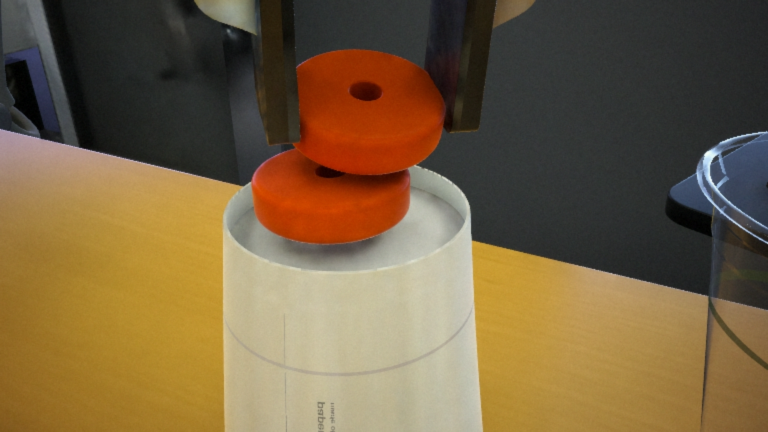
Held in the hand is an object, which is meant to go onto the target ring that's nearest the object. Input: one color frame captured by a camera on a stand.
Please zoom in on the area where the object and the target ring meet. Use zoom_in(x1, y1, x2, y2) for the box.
zoom_in(150, 0, 560, 410)
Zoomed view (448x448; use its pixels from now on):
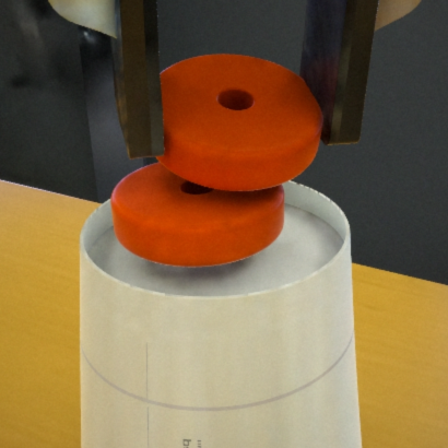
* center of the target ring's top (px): [198, 185]
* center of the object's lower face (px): [232, 137]
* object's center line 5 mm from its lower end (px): [233, 118]
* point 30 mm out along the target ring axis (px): [191, 45]
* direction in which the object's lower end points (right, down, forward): [-0.10, 0.70, 0.71]
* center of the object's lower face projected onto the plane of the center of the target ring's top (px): [232, 175]

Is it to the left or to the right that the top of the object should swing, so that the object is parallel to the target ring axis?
left

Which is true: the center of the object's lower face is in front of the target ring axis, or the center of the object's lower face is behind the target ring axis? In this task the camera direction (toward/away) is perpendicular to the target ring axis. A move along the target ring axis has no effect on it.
behind

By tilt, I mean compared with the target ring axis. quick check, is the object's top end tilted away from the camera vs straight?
no

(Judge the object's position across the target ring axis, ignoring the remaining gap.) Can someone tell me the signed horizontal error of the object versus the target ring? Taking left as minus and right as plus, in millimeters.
+7.7 mm

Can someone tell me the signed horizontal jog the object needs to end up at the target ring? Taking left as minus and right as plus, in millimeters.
-7.7 mm
